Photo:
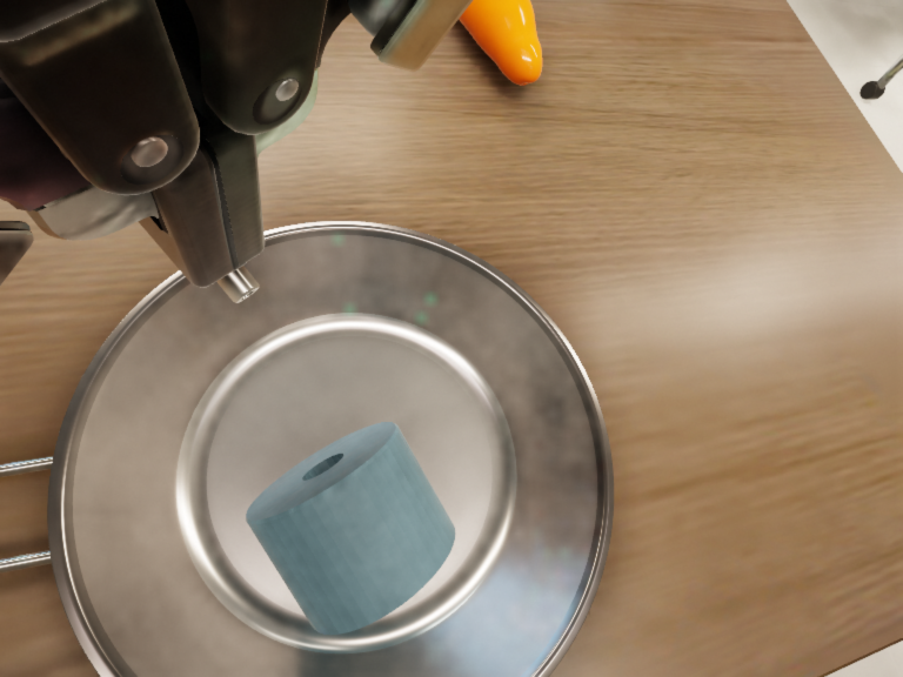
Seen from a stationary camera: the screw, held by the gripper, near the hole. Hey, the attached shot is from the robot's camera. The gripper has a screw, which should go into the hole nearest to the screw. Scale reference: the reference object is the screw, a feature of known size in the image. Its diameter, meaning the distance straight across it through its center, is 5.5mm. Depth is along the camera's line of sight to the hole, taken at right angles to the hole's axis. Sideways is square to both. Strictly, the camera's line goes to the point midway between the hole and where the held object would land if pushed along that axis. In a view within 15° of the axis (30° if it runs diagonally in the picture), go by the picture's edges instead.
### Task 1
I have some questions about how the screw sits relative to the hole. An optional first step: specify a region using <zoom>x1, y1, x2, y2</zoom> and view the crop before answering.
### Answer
<zoom>160, 200, 460, 500</zoom>
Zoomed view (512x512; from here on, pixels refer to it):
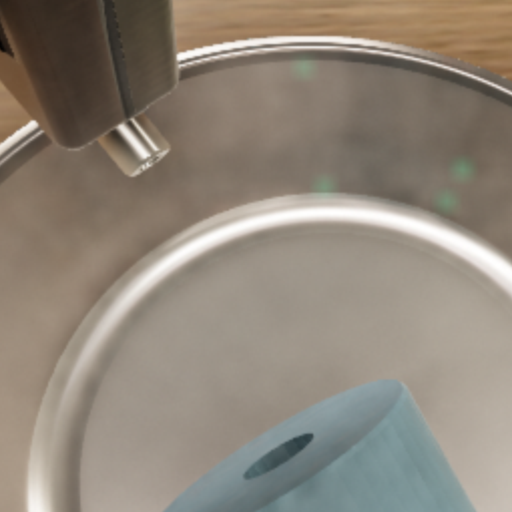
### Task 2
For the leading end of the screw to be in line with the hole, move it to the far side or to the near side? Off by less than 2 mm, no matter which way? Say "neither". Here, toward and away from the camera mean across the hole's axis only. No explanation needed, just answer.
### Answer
neither
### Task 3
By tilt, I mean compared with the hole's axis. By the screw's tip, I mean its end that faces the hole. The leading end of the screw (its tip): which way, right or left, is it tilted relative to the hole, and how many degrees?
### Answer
Right, 9°
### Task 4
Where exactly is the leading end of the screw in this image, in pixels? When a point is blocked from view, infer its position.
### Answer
(150, 162)
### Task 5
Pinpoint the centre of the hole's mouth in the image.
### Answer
(278, 455)
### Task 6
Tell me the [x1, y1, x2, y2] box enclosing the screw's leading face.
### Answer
[128, 147, 172, 178]
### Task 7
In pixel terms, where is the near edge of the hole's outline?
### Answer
(282, 463)
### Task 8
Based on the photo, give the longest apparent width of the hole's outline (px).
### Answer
83
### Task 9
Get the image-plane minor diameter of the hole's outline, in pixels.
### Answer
17
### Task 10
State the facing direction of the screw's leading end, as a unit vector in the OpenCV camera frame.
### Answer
[0.59, 0.79, 0.17]
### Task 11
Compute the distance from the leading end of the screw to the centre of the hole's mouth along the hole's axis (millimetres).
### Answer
34.9
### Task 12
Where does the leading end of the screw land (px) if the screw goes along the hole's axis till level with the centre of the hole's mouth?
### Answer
(310, 435)
